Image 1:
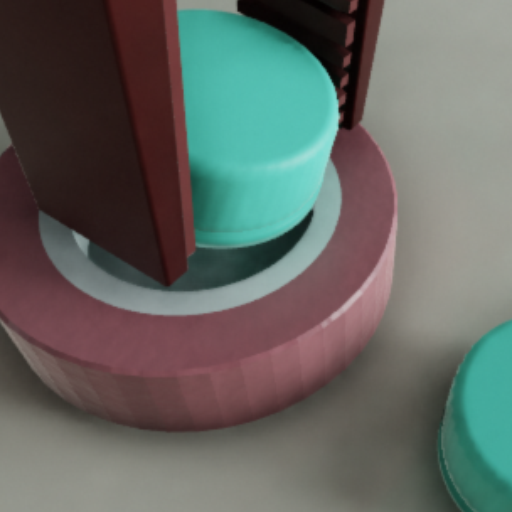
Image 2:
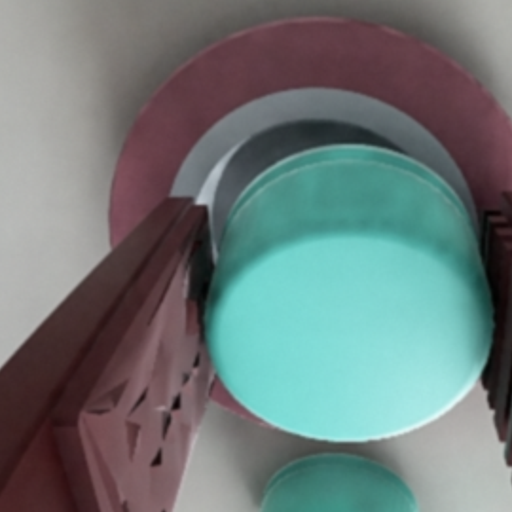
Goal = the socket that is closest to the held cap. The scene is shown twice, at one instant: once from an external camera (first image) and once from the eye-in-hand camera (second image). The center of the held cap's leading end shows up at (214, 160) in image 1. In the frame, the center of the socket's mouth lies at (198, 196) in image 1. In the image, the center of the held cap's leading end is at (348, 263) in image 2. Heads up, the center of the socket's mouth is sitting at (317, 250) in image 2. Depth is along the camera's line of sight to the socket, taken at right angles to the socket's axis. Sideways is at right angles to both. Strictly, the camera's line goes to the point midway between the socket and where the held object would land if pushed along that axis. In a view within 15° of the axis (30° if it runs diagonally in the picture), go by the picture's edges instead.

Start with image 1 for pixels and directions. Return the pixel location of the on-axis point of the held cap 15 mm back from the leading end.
(225, 93)

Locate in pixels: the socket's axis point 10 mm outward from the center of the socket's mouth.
(187, 152)

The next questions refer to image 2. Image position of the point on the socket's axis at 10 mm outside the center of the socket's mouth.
(307, 277)

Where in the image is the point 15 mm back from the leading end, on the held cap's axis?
(349, 337)

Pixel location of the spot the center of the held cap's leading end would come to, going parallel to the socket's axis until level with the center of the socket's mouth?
(351, 251)

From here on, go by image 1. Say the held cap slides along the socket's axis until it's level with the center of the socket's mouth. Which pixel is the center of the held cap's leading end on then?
(218, 179)

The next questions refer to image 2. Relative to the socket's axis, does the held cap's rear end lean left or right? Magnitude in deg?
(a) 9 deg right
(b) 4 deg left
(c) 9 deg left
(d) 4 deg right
a

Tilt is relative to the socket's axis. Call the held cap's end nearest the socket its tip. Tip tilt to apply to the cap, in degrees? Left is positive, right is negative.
-9°

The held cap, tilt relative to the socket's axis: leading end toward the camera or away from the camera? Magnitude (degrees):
Toward, 11 deg

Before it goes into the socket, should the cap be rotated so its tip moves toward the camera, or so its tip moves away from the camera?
It should be rotated so its tip moves away from the camera.

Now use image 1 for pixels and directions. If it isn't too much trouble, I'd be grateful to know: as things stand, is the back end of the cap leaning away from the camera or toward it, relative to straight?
Toward
